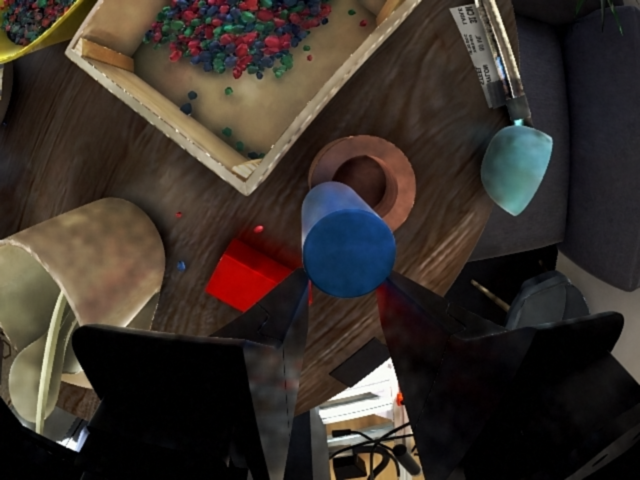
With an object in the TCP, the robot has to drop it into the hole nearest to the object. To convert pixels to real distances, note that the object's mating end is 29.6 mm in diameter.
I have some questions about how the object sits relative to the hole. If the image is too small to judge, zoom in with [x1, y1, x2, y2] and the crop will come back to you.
[160, 40, 420, 300]
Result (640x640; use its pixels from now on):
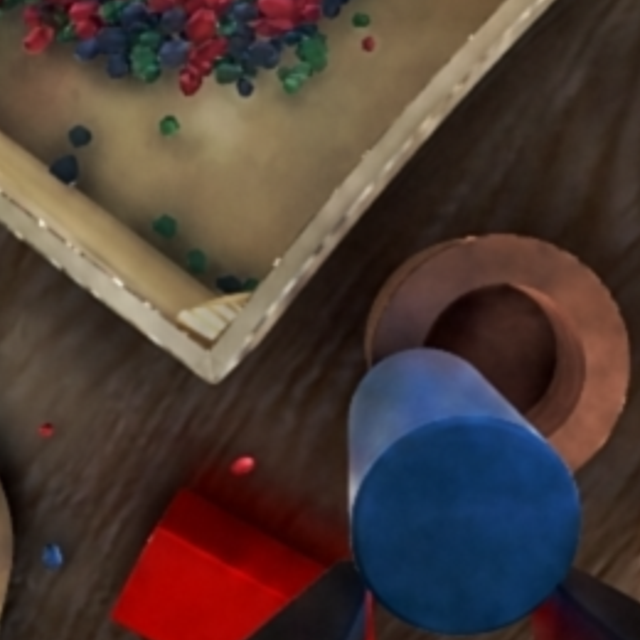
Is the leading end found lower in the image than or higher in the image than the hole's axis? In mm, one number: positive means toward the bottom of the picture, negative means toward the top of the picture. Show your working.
Leading end at (422, 421), hole at (504, 369)
Gap along the axis ≈ 3.6 mm
Pushed straight in, it lands at (421, 417)
Its miss has a component of 47.6 px toward the bottom of the picture
Scale that way ≈ 4.83 px/mm
Offset = 47.6 / 4.83 = 9.9 mm
Answer: 9.9
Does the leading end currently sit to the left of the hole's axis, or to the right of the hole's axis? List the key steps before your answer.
Leading end at (422, 421), hole at (504, 369)
Gap along the axis ≈ 3.6 mm
Pushed straight in, it lands at (421, 417)
Its miss has a component of 82.4 px to the left
Scale that way ≈ 4.87 px/mm
Offset = 82.4 / 4.87 = 16.9 mm
Answer: Left
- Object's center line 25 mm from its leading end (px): (437, 455)
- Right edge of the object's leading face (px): (495, 420)
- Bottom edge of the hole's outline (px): (501, 452)
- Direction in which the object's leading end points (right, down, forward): [-0.06, -0.32, 0.95]
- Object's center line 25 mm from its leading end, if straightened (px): (436, 453)
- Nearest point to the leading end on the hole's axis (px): (508, 372)
